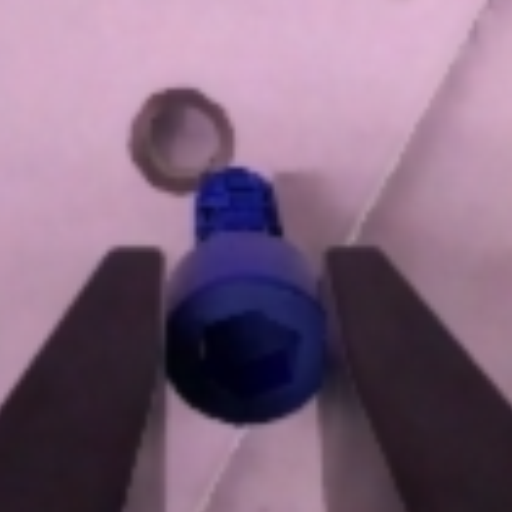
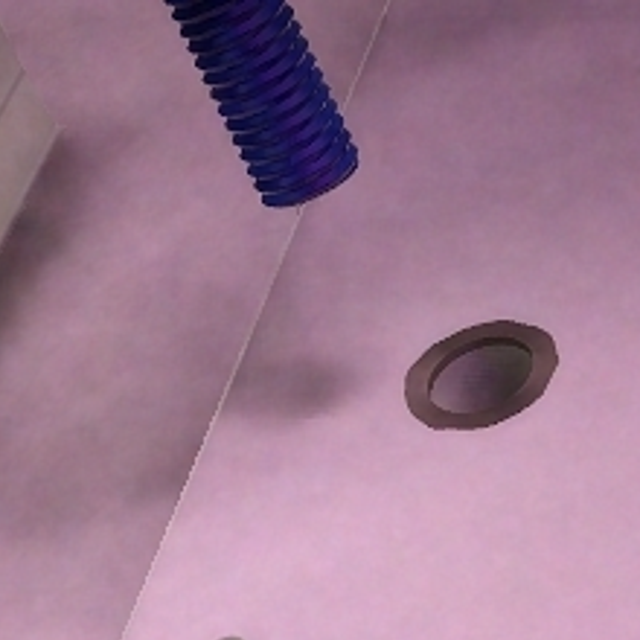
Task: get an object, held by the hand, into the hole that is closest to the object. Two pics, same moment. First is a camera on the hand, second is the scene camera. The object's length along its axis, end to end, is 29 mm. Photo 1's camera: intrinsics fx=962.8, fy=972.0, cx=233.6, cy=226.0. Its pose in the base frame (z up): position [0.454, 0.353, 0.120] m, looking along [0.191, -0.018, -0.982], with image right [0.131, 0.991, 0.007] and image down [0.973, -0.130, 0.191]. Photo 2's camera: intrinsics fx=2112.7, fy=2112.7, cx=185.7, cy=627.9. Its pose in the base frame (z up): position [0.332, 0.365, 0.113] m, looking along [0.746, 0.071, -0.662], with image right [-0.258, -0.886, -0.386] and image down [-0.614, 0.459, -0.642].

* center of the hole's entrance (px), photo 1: [182, 142]
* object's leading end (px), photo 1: [235, 204]
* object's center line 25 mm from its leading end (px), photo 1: [241, 331]
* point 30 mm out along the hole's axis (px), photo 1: [166, 178]
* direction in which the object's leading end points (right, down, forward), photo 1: [-0.02, -0.41, 0.91]
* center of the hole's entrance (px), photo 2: [480, 374]
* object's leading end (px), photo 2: [312, 182]
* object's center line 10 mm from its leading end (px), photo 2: [259, 64]
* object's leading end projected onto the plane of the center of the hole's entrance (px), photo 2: [398, 376]
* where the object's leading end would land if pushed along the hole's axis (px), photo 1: [233, 175]
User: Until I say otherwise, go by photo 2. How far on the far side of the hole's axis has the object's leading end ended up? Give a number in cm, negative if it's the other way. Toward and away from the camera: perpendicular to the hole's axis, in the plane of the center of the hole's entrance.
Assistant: +0.40
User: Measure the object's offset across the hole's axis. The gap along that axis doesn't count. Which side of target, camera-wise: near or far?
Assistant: Far.
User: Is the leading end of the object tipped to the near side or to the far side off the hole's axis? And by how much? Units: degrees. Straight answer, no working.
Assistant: near side, 13 degrees
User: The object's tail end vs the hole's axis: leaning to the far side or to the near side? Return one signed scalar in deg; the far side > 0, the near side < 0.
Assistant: +13
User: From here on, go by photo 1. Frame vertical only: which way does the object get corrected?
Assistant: Toward the top
